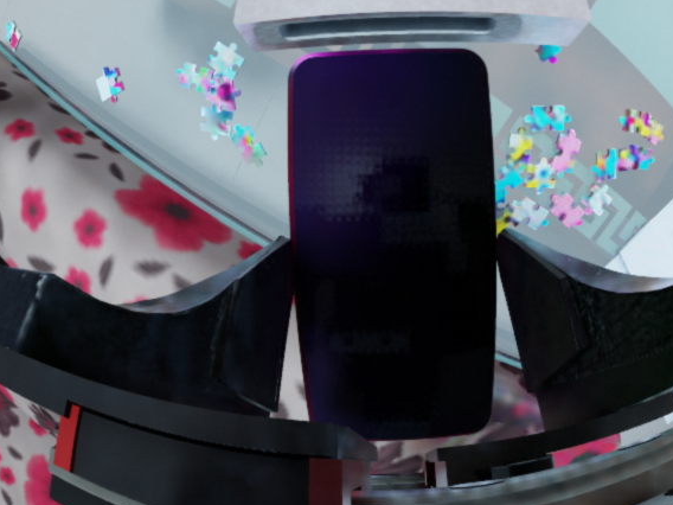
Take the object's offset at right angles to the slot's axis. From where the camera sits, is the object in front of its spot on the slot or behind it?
behind

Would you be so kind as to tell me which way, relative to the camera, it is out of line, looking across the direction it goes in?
Away from the camera

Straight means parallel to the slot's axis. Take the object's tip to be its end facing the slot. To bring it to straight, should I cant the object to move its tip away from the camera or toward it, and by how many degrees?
Tip away from the camera, 7°
